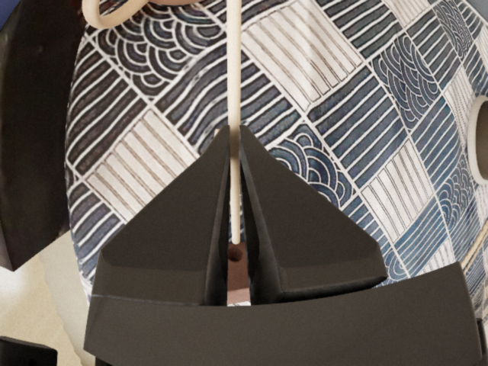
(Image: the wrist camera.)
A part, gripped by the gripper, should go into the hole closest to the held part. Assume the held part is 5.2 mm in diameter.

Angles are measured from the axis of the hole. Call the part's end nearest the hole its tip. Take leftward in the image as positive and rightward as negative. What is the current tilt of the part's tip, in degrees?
-9°
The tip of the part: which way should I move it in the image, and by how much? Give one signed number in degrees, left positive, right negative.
9°
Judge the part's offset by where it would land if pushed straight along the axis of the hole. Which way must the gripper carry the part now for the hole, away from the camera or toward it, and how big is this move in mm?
Toward the camera, 7.0 mm.
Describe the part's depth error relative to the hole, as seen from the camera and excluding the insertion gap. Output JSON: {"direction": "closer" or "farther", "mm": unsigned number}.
{"direction": "farther", "mm": 7.0}
